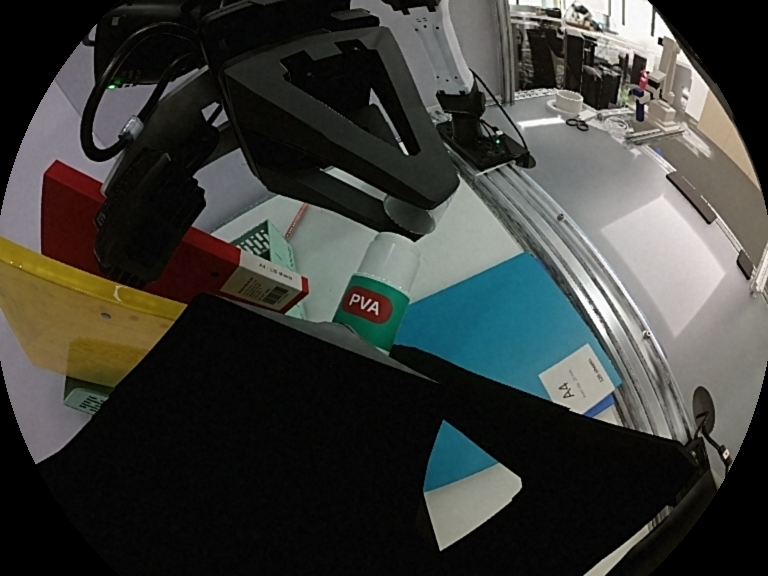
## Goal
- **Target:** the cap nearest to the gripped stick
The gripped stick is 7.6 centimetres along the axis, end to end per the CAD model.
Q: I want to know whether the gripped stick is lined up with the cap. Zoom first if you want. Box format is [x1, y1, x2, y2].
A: [300, 150, 540, 390]
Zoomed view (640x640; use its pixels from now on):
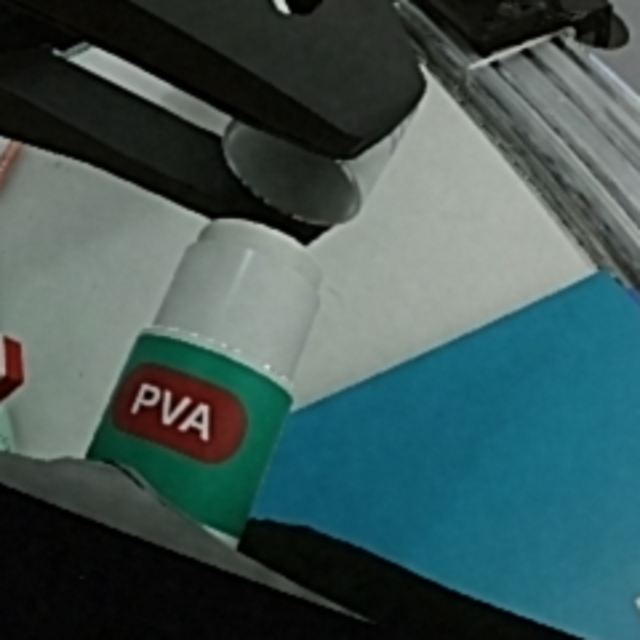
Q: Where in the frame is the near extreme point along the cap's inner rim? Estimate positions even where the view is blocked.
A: (311, 139)
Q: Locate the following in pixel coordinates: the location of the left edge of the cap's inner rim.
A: (229, 136)
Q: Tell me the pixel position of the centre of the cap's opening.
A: (290, 174)
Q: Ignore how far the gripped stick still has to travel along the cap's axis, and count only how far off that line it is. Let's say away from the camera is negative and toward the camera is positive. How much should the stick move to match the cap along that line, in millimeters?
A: +1.9 mm
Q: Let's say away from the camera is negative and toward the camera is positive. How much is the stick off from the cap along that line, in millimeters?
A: -1.9 mm
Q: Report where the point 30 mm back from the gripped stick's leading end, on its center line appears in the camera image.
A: (168, 483)
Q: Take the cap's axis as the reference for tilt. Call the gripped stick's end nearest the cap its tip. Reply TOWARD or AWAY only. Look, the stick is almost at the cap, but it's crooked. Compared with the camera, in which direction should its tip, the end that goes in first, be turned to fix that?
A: AWAY
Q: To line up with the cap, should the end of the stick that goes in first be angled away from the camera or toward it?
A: away
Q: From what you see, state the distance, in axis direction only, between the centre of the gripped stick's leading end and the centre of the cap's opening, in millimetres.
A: 10.0 mm
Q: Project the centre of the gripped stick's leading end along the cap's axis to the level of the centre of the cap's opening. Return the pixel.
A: (301, 190)
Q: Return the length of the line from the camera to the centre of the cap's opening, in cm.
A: 9.0 cm
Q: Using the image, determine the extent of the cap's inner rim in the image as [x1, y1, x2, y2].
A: [227, 122, 355, 221]
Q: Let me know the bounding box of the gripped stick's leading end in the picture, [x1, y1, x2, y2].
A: [203, 214, 325, 282]
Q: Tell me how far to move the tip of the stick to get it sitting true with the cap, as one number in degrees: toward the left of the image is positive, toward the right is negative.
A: -9°
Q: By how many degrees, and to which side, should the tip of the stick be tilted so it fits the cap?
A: 9° to the right
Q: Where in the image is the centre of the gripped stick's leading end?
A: (263, 250)
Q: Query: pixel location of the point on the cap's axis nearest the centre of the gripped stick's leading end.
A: (251, 234)
